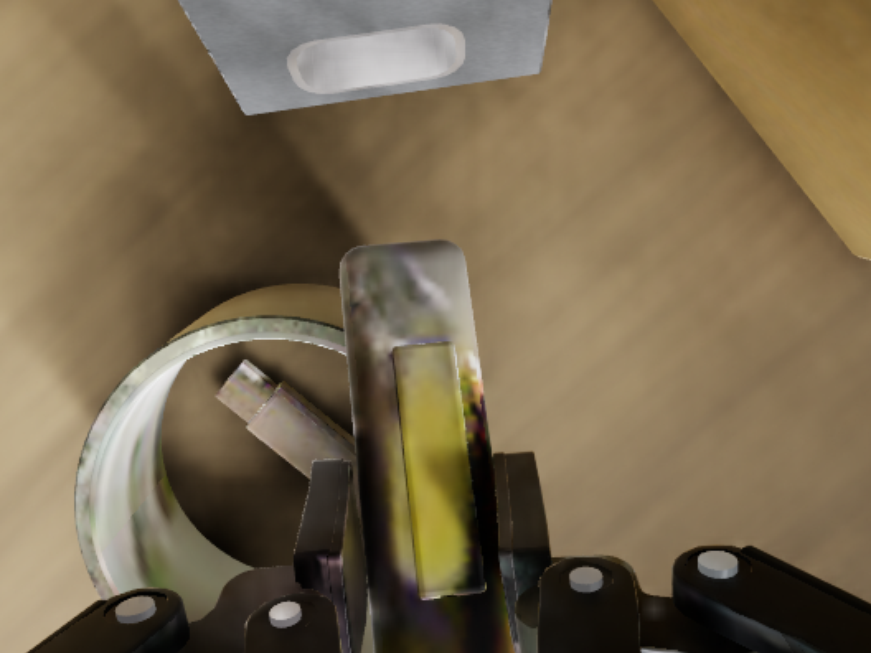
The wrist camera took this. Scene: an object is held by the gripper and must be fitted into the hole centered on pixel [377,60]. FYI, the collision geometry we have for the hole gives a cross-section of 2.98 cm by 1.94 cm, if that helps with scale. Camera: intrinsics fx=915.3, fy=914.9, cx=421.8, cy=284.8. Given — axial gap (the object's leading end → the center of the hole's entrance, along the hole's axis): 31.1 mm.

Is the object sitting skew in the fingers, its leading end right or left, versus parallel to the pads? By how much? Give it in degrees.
0°
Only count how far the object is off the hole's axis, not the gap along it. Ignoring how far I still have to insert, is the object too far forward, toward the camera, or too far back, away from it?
It's too far back.
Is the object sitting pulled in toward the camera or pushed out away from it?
Pushed out away from the camera, 20.3 mm.
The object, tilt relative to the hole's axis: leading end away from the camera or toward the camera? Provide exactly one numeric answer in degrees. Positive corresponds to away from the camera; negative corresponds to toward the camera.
+5
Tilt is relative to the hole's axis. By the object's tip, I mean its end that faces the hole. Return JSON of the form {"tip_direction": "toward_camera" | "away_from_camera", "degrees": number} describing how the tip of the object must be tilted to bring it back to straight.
{"tip_direction": "toward_camera", "degrees": 5}
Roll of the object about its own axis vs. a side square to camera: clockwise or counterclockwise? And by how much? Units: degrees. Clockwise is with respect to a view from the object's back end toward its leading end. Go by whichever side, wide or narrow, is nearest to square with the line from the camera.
clockwise, 5°
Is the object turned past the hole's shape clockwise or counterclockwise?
clockwise
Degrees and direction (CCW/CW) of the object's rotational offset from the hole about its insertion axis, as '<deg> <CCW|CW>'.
8 CW
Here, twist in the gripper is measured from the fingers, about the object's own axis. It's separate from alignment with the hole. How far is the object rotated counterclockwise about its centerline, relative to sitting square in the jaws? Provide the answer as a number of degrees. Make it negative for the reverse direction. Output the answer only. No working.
-8
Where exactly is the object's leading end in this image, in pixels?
(399, 248)
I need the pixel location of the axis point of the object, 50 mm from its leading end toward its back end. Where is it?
(428, 499)
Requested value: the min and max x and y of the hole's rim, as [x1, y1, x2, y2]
[296, 28, 456, 90]
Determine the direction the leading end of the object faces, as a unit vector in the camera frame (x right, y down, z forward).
[-0.11, -0.94, 0.32]
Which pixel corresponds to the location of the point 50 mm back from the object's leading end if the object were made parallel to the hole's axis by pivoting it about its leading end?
(432, 500)
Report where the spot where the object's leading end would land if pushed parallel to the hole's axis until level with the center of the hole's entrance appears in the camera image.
(381, 107)
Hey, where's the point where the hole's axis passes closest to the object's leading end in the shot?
(397, 217)
